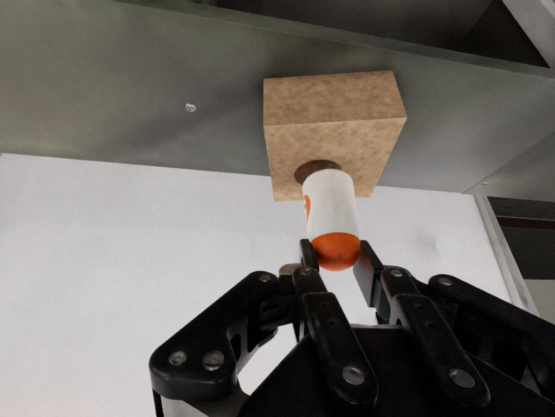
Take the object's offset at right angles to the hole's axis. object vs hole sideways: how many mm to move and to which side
5.5 mm, left
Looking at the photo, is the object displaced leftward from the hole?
No
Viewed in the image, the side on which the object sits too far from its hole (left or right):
Right
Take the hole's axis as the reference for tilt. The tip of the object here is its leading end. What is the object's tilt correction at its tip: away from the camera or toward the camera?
The tip needs 9° toward the camera.
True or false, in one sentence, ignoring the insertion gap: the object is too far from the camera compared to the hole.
False, it is not too far from the camera.
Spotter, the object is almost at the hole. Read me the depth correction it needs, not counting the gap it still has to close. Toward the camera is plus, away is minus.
-5.8 mm
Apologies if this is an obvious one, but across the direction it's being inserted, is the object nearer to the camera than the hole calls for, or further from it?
nearer
